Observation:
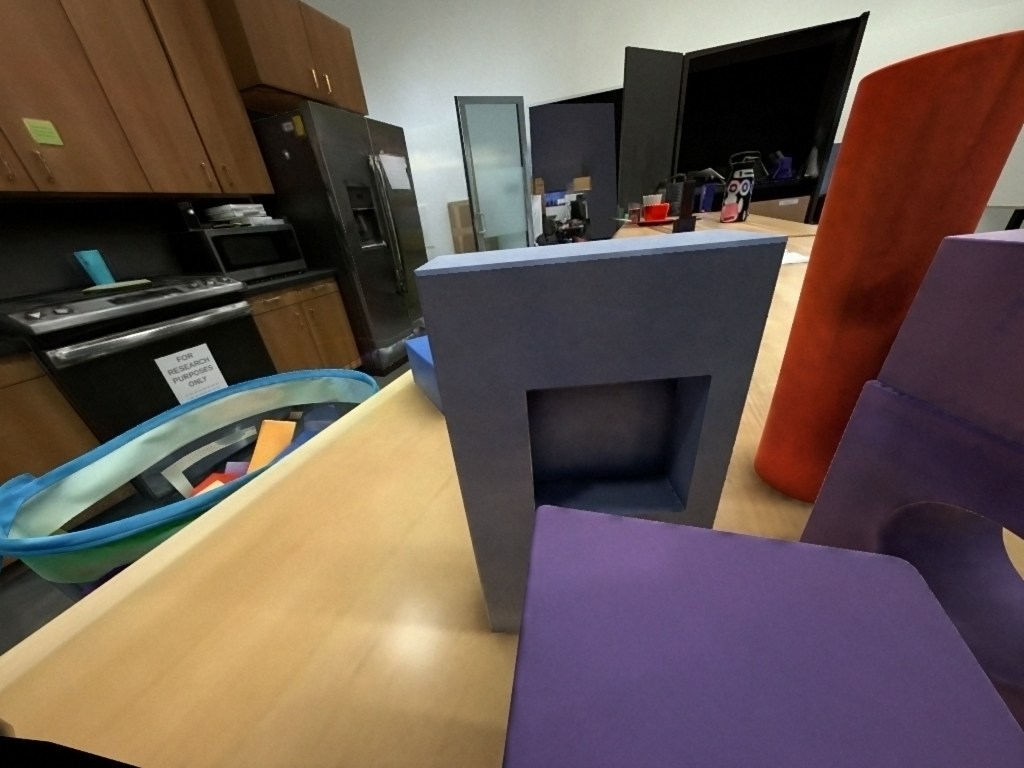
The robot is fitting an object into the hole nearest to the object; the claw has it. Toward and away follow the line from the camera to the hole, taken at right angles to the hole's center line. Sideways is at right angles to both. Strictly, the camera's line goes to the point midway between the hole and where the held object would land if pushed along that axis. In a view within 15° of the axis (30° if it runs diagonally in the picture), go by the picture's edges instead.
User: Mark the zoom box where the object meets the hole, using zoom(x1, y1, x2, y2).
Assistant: zoom(410, 218, 960, 768)
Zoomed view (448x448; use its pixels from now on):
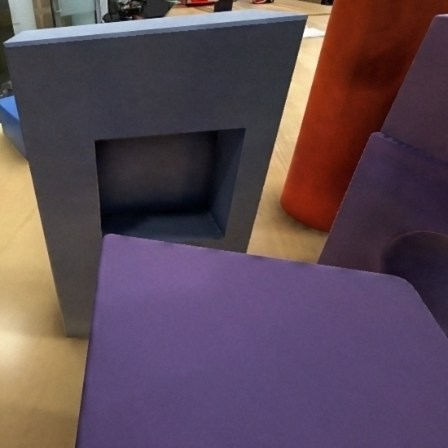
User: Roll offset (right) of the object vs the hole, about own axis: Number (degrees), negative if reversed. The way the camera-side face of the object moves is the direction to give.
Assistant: 6
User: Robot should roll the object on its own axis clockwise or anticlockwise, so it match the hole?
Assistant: anticlockwise
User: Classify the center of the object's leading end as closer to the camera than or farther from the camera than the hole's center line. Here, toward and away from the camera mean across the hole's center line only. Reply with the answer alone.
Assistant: Closer
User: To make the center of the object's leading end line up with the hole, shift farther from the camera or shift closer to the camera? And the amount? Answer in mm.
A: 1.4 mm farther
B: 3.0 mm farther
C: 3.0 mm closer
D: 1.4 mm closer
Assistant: B
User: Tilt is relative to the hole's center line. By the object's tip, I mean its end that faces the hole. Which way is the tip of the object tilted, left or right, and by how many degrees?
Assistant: Right, 15 degrees
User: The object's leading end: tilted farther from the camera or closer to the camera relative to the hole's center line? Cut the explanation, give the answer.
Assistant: Closer
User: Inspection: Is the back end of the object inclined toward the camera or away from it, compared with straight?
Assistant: The back end is inclined 11° away from the camera.
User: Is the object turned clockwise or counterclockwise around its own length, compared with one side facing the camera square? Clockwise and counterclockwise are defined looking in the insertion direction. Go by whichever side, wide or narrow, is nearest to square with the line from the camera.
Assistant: Clockwise
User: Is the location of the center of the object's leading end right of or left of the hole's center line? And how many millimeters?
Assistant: Left, 0.1 mm
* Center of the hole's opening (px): (165, 194)
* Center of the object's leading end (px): (203, 295)
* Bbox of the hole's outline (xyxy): [93, 127, 246, 245]
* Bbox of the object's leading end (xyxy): [97, 226, 407, 340]
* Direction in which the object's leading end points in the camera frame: [0.17, -0.68, 0.72]
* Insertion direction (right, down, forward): [0.01, -0.46, 0.89]
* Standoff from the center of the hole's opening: 31.4 mm
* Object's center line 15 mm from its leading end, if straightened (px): (246, 407)
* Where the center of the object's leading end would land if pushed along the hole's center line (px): (161, 186)
